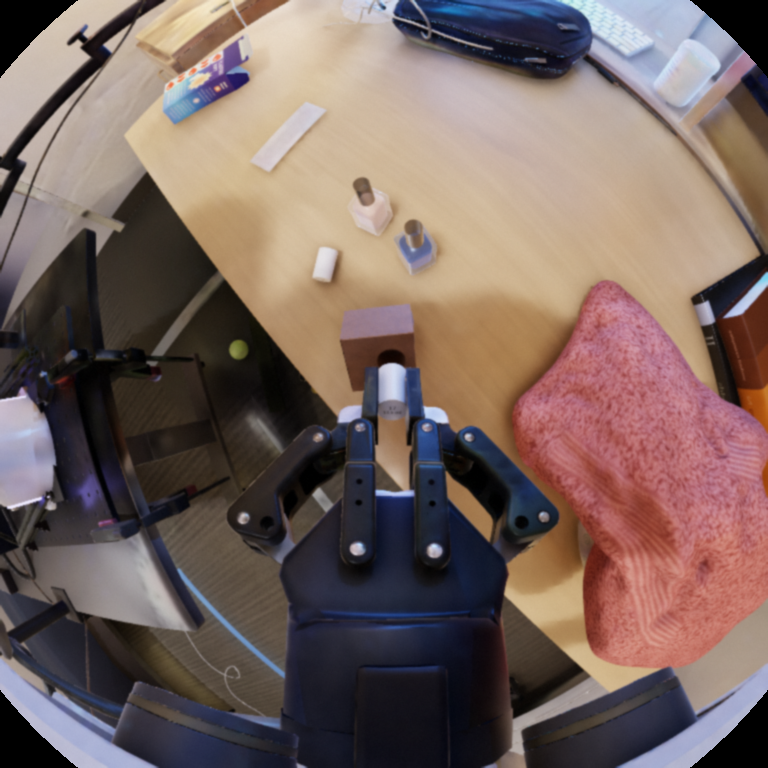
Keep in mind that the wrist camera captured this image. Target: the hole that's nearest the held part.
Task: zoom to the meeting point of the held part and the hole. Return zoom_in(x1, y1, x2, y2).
zoom_in(360, 310, 470, 420)
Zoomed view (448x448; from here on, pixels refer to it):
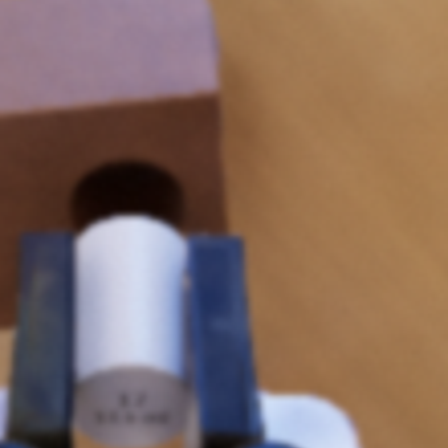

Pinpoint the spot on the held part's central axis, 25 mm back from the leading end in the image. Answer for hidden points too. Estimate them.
(131, 395)

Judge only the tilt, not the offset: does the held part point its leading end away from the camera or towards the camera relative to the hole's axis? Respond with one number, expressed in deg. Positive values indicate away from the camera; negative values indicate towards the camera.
-1

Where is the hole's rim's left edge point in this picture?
(68, 209)

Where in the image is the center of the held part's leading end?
(129, 261)

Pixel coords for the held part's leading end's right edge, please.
(191, 260)

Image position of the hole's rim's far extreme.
(129, 250)

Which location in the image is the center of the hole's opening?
(127, 206)

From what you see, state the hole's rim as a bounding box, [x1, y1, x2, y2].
[68, 160, 186, 250]

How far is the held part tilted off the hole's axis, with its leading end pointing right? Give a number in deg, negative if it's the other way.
1

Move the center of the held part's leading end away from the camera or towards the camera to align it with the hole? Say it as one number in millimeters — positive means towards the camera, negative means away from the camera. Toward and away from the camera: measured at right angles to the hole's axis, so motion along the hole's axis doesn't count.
-6.0

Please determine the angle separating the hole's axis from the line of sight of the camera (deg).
40 degrees

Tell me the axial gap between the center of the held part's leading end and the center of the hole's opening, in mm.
19.3 mm

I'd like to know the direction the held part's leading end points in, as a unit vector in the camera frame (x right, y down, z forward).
[0.01, -0.70, 0.71]
